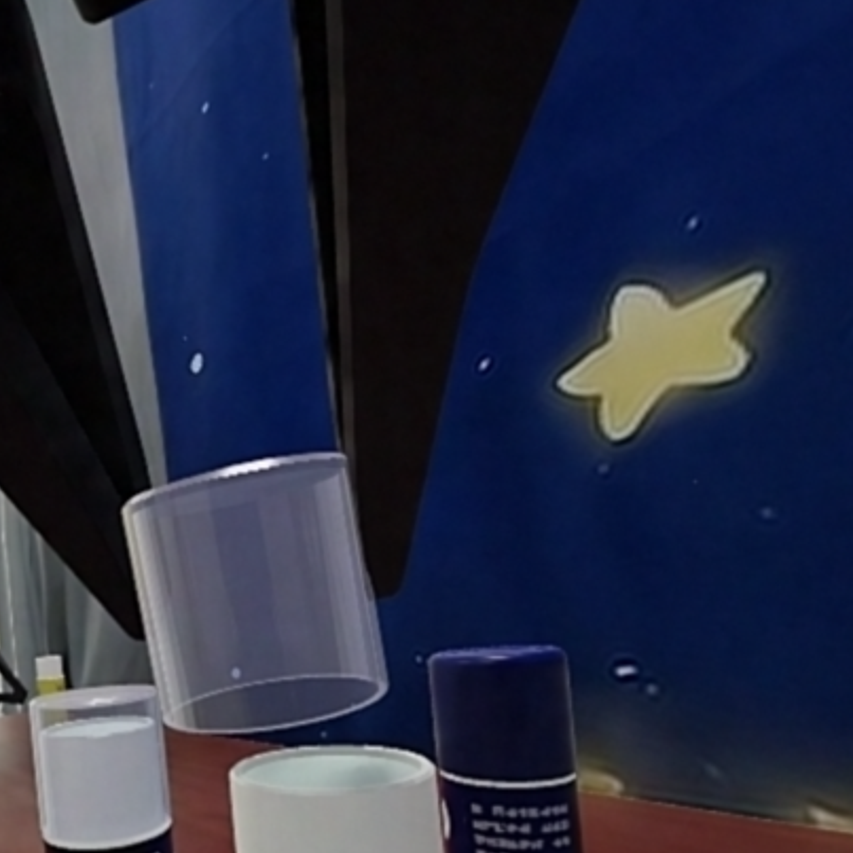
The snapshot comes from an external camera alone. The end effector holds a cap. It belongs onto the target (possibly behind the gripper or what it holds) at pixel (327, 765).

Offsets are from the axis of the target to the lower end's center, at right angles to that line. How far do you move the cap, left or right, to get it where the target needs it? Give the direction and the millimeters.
6 mm right
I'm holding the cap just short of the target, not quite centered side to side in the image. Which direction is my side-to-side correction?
Rightward.
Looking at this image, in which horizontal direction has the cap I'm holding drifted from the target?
To the left.
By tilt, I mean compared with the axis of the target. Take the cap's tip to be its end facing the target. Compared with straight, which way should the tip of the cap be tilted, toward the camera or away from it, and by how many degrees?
Toward the camera, 5°
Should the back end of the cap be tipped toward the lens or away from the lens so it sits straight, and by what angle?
Away from the lens, 5°
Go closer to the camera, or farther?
Farther.
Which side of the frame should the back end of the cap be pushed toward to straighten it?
Right
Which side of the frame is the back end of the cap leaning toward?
Left
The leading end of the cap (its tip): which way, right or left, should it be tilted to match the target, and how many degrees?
Left, 4°
